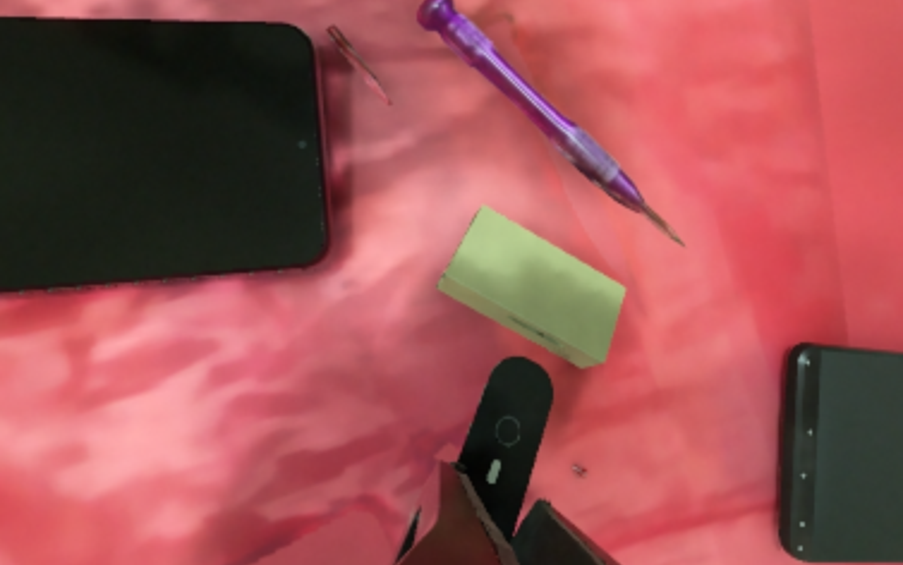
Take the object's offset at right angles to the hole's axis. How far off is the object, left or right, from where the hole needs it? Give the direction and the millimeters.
1.4 mm right
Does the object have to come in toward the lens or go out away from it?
out
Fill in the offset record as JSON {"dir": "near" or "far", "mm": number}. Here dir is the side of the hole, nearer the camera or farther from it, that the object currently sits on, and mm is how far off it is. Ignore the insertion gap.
{"dir": "near", "mm": 5.2}
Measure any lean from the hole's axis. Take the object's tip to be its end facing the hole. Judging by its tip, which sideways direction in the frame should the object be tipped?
Right
